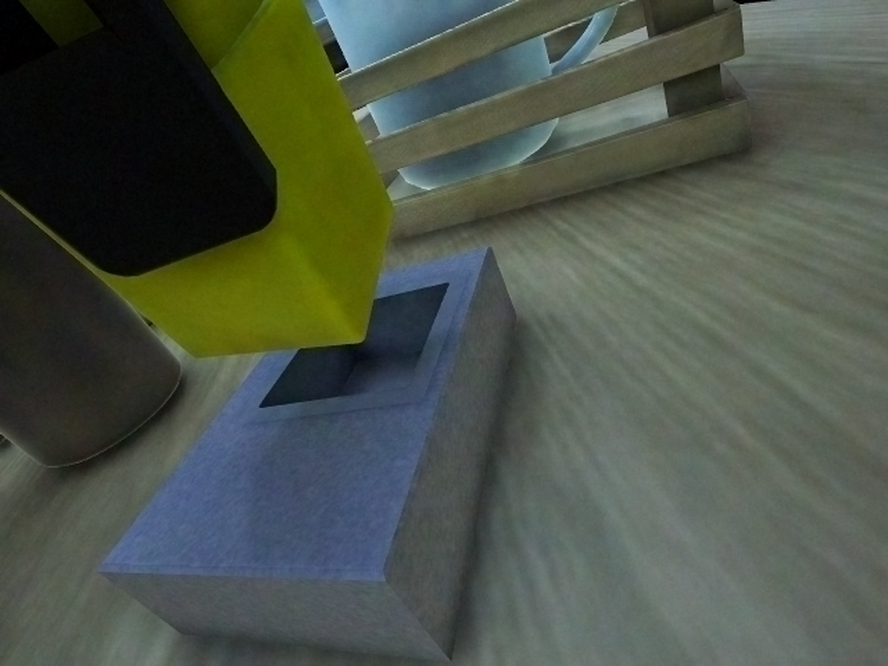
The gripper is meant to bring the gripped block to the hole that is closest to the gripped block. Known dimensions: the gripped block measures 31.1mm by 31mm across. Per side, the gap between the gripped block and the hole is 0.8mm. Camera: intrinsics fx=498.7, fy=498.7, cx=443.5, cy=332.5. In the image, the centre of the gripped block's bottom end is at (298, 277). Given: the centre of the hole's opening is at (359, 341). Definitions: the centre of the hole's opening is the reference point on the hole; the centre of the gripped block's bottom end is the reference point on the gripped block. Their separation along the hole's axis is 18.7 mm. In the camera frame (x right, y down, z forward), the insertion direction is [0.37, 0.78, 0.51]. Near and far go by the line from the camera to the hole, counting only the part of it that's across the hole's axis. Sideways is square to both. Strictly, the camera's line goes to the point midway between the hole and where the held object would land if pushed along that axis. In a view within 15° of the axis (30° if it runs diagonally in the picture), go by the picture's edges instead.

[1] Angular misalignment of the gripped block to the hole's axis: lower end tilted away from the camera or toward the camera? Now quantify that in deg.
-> 19° away

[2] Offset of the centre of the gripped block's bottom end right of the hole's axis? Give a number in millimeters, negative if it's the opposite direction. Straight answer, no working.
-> -3.5

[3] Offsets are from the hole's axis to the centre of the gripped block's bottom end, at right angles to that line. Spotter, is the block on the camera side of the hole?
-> Yes

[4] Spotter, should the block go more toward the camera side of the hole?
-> No

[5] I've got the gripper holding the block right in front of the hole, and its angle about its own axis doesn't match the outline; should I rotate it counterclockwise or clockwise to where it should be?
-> Rotate it 2° clockwise.
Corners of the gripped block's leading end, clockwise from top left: (250, 229), (394, 205), (364, 342), (191, 358)
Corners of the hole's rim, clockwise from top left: (326, 310), (450, 281), (407, 386), (257, 408)
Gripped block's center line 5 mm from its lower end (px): (284, 257)
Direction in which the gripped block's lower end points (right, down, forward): [0.27, 0.59, 0.76]
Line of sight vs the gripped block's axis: 54°
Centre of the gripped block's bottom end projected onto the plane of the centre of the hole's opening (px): (348, 358)
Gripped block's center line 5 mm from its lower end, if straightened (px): (283, 252)
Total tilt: 19°
